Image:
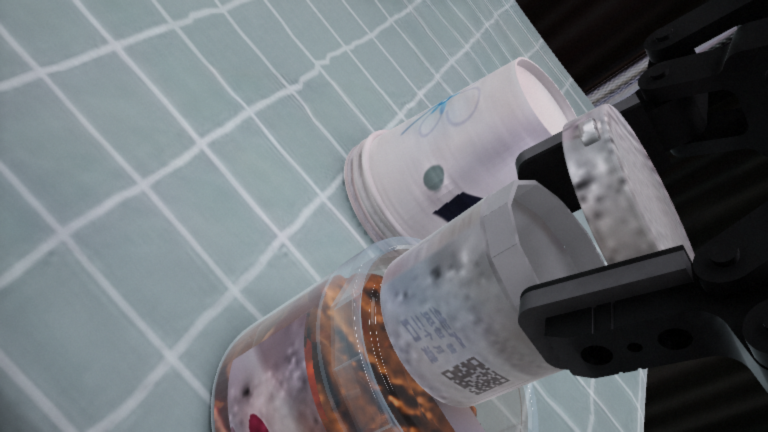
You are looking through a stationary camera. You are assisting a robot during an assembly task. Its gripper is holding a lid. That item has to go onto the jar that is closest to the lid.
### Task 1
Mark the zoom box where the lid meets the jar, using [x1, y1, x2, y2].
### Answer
[428, 92, 768, 432]
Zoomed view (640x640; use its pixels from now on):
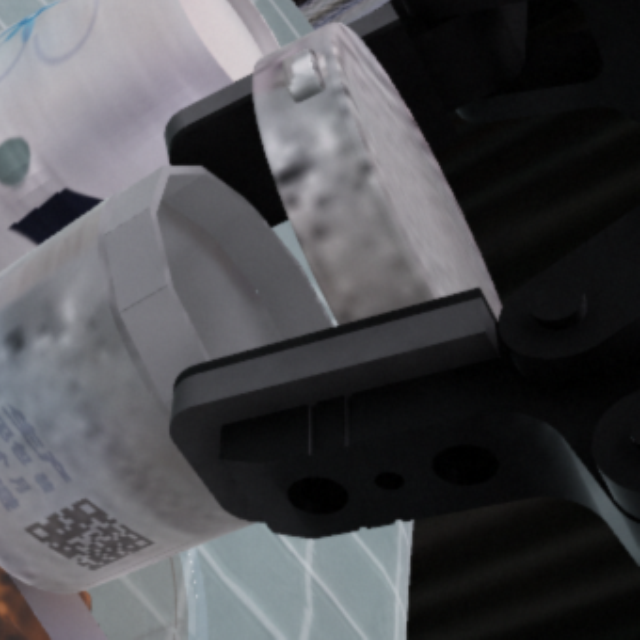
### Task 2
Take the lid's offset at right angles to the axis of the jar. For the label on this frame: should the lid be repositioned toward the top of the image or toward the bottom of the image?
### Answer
Bottom
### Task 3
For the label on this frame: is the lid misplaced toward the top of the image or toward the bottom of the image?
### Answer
Top
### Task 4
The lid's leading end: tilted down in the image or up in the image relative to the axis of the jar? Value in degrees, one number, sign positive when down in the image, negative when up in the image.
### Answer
-6
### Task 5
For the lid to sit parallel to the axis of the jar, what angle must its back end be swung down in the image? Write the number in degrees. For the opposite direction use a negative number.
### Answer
-6
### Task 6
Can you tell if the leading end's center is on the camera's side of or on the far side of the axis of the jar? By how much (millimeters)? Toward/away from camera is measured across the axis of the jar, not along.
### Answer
2.2 mm to the camera's side
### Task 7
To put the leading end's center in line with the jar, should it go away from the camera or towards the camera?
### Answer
Away
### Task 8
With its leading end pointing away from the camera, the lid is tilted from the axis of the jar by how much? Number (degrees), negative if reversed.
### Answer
-6
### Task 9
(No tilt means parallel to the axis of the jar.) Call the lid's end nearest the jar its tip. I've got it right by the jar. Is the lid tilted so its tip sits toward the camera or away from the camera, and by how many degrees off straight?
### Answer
Tip toward the camera, 6°
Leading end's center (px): (352, 246)
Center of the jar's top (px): (262, 314)
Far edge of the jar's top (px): (313, 285)
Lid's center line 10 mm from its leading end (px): (426, 215)
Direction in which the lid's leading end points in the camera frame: [-0.80, 0.40, 0.46]
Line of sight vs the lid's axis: 79°
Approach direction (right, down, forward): [-0.70, 0.48, 0.53]
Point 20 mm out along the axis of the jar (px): (392, 244)
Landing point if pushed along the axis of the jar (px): (249, 302)
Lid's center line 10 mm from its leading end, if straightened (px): (421, 208)
